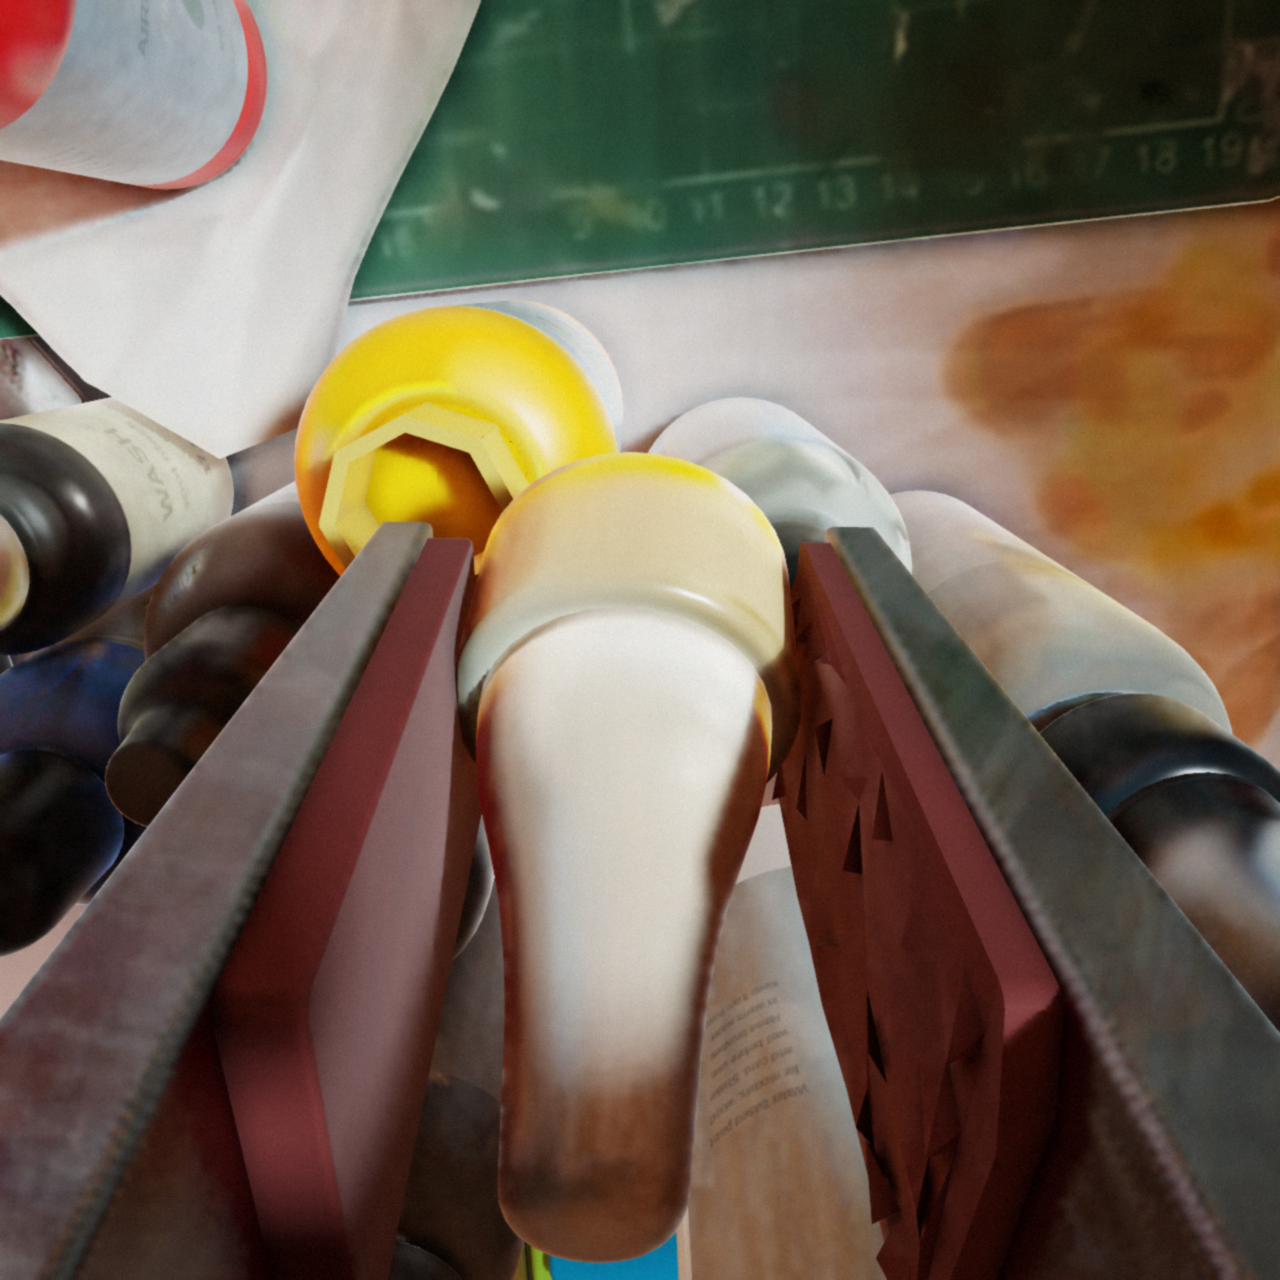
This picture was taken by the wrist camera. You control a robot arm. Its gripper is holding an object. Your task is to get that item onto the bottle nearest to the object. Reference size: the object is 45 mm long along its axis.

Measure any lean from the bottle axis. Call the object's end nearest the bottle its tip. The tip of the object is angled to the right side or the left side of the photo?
It is angled to the right side.
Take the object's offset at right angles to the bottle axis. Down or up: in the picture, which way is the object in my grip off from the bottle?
down
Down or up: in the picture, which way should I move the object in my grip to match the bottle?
up
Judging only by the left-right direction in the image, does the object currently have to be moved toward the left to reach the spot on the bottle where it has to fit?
Yes
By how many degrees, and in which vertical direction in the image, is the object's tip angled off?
19° up
